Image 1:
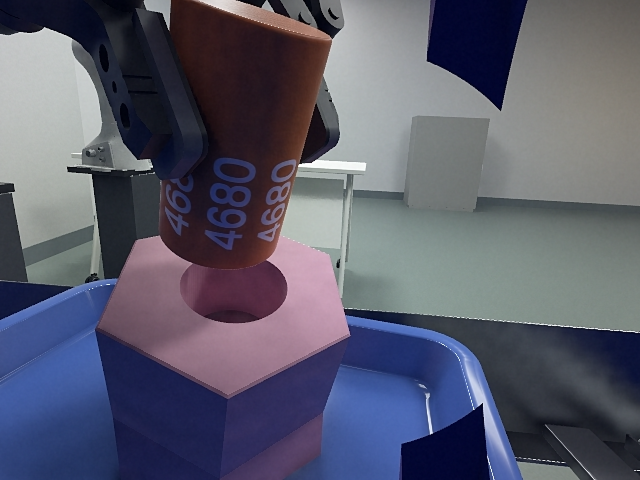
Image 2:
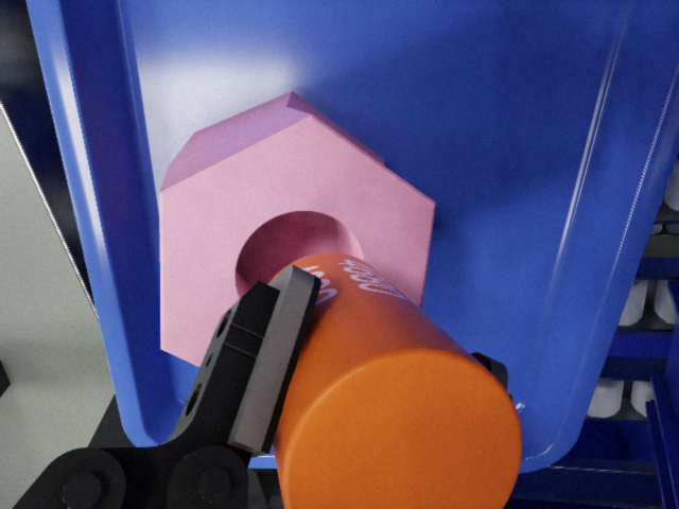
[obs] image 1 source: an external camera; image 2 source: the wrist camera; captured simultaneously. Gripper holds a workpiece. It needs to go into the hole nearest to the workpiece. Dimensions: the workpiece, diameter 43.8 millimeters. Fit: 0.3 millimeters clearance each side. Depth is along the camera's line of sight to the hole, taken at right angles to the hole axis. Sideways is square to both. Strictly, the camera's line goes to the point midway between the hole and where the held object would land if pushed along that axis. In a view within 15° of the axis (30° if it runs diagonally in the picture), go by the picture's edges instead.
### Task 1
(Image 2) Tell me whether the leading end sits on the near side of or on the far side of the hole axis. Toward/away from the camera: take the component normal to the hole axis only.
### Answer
Far side
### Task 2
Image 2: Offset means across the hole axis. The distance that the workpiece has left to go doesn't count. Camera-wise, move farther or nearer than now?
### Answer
Nearer
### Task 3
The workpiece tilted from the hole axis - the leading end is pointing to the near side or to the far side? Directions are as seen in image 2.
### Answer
Far side
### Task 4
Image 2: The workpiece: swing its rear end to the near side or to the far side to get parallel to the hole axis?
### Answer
Far side
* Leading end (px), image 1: [220, 233]
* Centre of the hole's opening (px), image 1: [235, 283]
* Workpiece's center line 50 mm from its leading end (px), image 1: [242, 103]
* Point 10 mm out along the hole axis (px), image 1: [237, 265]
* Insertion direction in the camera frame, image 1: [-0.19, 0.81, 0.55]
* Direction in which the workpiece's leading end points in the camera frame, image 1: [-0.28, 0.80, 0.53]
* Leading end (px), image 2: [326, 322]
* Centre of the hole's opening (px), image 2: [301, 274]
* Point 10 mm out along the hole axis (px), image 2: [307, 285]
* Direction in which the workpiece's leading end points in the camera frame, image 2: [-0.21, -0.22, 0.95]
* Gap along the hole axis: 25.1 mm
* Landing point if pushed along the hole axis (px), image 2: [310, 292]
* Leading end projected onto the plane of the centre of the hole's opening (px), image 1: [217, 282]
